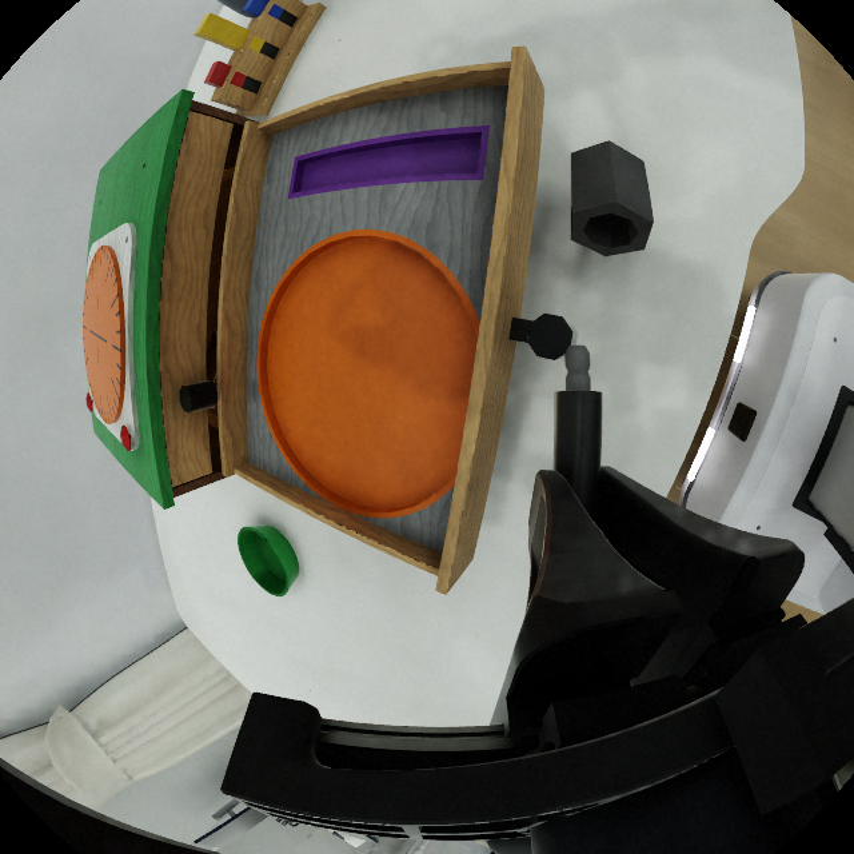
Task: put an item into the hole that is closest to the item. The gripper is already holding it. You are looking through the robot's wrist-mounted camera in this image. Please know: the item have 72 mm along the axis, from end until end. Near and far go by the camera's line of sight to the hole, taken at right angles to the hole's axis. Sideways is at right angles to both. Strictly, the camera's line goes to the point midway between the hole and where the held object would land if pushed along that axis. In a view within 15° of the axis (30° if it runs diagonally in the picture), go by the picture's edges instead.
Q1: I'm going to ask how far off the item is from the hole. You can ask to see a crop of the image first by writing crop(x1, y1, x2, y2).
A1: crop(410, 110, 830, 530)
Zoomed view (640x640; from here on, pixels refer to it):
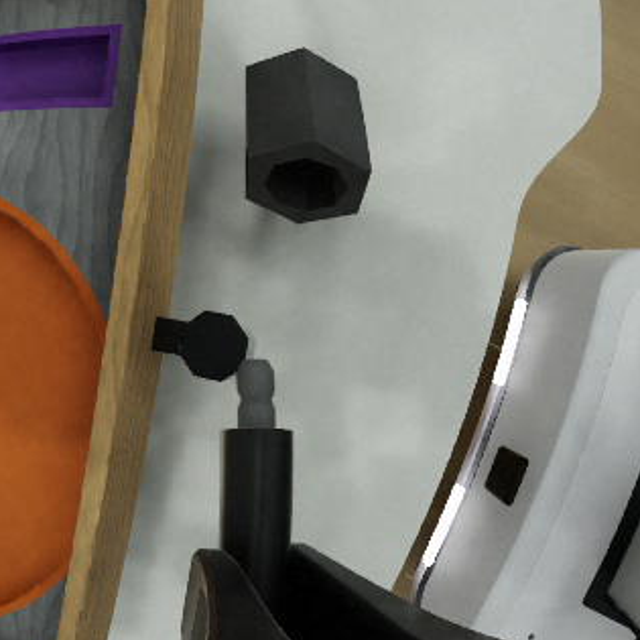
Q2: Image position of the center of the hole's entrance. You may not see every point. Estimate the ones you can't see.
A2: [306, 186]
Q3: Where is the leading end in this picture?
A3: [255, 360]
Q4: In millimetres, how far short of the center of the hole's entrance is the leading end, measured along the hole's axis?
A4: 42.5 mm
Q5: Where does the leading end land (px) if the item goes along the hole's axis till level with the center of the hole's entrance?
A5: [261, 193]
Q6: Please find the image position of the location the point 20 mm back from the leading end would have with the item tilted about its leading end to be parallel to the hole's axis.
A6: [245, 456]
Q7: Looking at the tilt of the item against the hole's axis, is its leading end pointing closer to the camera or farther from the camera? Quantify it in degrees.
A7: 13° closer
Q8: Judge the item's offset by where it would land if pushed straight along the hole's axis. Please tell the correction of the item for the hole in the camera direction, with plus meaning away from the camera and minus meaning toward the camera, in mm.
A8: -3.7 mm
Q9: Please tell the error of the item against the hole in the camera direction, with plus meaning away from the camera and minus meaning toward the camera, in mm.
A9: +3.7 mm
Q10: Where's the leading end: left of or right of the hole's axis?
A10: left
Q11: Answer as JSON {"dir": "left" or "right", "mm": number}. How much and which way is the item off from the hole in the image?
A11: {"dir": "left", "mm": 10.4}
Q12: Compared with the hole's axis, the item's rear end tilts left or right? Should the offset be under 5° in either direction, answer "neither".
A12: right
